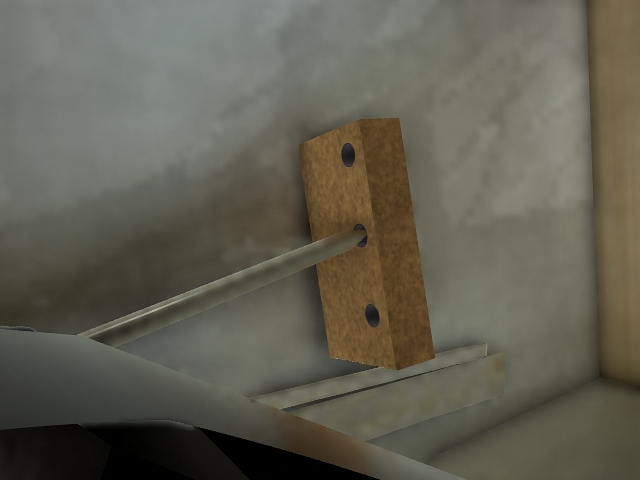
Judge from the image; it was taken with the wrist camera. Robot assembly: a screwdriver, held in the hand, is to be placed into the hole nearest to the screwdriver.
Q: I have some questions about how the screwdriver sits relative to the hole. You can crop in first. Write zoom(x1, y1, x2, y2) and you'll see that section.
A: zoom(280, 160, 430, 310)
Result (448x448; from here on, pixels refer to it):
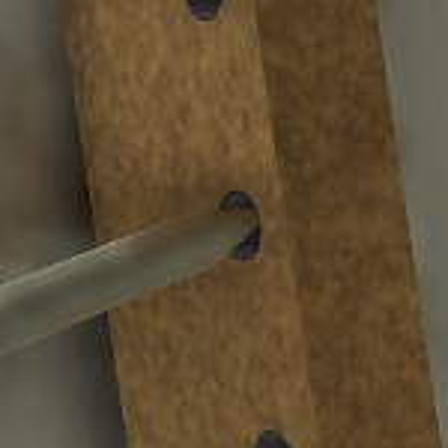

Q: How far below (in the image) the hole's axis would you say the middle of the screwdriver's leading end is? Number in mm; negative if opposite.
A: -0.6

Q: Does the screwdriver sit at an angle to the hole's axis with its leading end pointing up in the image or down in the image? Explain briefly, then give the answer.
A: Leading end at (254, 217)
30 mm back along its center line: (30, 309)
If it were straight, that would be at (16, 256)
The difference has a component of 54.3 px down in the image
At about 9.94 px/mm, that's 54.3 / 9.94 = 5.5 mm
Its rear end leans asin(5.5 / 30) = 11° that way, so its leading end points up in the image
Final answer: up

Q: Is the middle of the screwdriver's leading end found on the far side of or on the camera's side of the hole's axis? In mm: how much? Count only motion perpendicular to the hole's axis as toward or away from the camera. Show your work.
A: Leading end at (254, 217), hole at (239, 225)
Gap along the axis ≈ 1.2 mm
Pushed straight in, it lands at (263, 216)
Its miss has a component of 24.8 px towards the camera
Scale that way ≈ 5.33 px/mm
Offset = 24.8 / 5.33 = 4.7 mm
Final answer: camera's side, 4.7 mm

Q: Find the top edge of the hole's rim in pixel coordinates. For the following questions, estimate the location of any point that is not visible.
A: (234, 193)

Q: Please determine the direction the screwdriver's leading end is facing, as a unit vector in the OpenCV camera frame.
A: [0.79, -0.31, 0.52]

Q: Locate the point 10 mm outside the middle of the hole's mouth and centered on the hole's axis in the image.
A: (166, 238)

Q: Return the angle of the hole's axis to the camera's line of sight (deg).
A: 54 deg
